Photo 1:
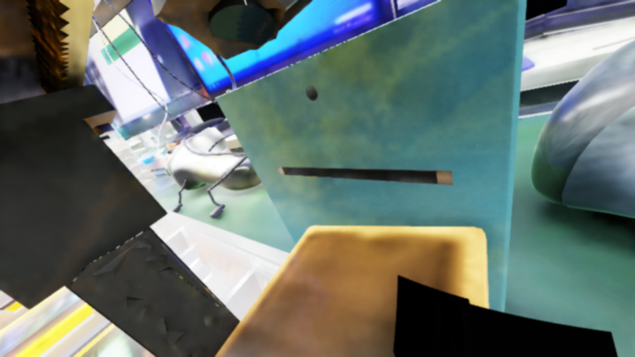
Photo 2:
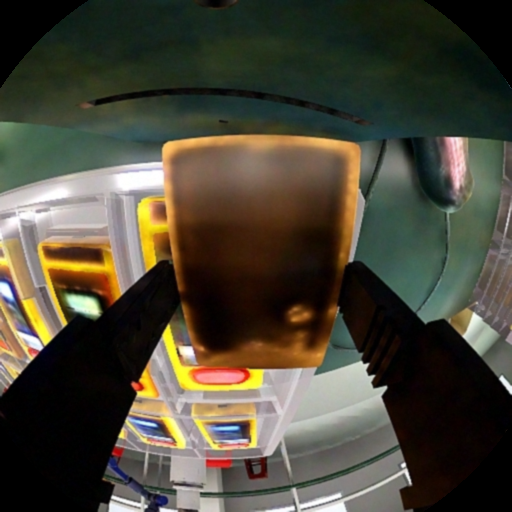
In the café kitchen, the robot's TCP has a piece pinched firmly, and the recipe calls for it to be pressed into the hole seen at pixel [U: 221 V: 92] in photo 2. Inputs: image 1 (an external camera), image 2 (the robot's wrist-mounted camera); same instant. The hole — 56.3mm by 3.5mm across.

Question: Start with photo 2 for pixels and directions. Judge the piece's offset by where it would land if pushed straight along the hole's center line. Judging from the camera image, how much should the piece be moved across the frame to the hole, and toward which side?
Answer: 9.7 mm toward the left
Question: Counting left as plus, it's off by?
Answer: -9.7 mm
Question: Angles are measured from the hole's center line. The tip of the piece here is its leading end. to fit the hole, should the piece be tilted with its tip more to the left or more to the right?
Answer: right
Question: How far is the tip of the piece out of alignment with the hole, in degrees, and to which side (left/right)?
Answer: 6.0 degrees, left
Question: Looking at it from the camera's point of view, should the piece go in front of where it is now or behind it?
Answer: front
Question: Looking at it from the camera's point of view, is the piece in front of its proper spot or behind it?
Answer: behind
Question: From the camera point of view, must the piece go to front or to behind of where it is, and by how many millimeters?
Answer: To front, 17.2 mm
